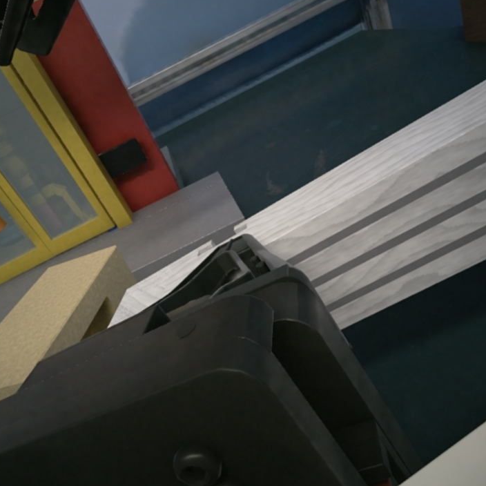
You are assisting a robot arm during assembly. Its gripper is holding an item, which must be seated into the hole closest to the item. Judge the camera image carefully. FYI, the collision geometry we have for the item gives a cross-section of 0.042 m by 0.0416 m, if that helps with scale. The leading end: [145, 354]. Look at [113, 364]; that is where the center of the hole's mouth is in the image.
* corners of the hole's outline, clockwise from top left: [106, 295], [149, 363], [121, 442], [65, 366]
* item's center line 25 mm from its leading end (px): [196, 326]
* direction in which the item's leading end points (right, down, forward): [-0.84, 0.49, 0.23]
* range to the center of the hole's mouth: 20.4 cm
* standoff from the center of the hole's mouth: 22.0 mm
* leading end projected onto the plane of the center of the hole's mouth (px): [99, 365]
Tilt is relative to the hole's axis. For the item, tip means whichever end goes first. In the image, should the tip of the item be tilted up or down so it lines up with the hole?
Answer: up
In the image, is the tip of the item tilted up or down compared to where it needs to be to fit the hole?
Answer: down
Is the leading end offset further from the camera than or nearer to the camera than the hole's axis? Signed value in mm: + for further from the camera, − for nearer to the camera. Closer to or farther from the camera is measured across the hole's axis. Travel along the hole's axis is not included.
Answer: -10.2
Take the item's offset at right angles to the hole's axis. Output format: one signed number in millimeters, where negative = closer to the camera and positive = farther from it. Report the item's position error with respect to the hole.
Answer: -10.2
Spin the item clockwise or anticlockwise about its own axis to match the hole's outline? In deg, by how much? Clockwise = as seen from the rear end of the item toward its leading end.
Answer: 4° anticlockwise
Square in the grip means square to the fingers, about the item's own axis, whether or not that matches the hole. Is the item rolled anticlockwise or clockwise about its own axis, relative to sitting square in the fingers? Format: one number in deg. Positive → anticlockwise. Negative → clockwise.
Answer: -1
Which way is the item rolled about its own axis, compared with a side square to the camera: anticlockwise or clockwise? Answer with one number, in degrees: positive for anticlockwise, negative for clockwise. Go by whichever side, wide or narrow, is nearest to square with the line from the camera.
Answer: 27
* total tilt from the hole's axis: 12°
